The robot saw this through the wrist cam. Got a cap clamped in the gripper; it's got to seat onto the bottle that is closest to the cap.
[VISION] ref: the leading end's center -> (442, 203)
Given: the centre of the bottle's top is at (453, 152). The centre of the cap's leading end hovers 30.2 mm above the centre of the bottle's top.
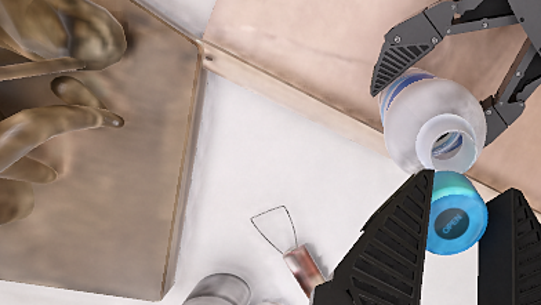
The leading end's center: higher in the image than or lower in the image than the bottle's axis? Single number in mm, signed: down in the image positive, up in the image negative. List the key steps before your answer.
Leading end at (442, 203), bottle at (453, 152)
Gap along the axis ≈ 30.2 mm
Pushed straight on, it lands at (430, 179)
Its miss has a component of 24.9 px down in the image
Scale that way ≈ 1.9 px/mm
Offset = 24.9 / 1.9 = 13.1 mm
=> 13.1
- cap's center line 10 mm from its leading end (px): (447, 215)
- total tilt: 4 degrees
